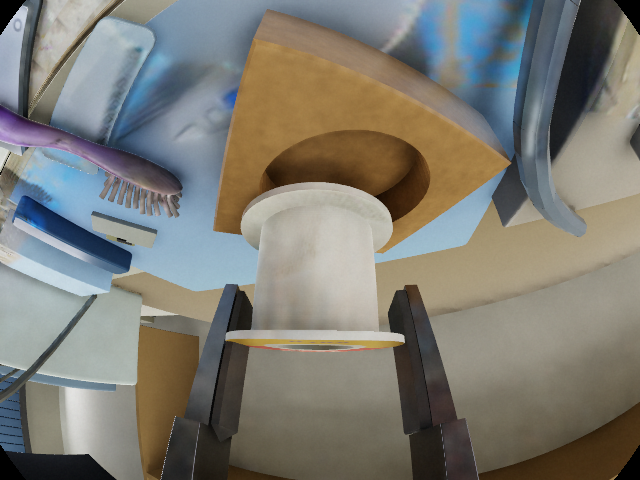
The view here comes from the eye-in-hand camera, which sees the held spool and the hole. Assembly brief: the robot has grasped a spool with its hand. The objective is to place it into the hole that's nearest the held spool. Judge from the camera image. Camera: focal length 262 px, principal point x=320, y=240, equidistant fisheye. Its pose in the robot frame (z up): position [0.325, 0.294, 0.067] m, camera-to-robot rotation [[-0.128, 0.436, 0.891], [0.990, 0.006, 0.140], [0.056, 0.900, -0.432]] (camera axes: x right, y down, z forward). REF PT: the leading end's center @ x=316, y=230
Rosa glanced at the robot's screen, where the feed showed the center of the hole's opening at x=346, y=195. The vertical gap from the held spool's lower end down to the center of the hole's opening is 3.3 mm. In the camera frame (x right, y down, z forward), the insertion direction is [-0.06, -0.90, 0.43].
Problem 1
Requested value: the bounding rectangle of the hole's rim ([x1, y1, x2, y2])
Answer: [258, 129, 430, 234]
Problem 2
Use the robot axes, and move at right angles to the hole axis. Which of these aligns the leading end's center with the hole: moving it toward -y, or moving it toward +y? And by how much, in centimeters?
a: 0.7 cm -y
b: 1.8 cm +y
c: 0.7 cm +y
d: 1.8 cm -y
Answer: c
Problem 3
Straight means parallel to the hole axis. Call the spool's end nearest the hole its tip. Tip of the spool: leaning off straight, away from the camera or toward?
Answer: Away
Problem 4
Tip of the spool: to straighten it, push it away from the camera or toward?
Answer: Toward
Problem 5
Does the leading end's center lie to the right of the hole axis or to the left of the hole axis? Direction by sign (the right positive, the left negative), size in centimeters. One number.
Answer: -1.0
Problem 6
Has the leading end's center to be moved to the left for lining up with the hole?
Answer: No
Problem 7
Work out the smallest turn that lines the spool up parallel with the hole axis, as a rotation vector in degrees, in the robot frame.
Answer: [-4, 1, 0]
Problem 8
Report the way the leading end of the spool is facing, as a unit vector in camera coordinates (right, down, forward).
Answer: [0.01, -0.89, 0.46]
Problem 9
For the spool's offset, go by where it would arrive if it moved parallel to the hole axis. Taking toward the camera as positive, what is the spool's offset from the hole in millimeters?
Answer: -14 mm
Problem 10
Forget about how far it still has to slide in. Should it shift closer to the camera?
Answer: Yes
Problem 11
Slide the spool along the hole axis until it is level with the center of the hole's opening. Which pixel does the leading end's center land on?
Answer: x=316, y=221
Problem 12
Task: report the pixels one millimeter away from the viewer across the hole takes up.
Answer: 1.9
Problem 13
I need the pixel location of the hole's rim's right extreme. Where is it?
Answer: x=427, y=190
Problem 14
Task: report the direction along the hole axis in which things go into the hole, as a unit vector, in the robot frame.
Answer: [0.00, 0.00, -1.00]
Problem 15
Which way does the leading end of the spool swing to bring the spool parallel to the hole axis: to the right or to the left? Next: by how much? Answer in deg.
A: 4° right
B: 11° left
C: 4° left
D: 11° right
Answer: C
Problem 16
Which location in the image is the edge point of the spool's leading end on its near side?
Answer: x=307, y=182
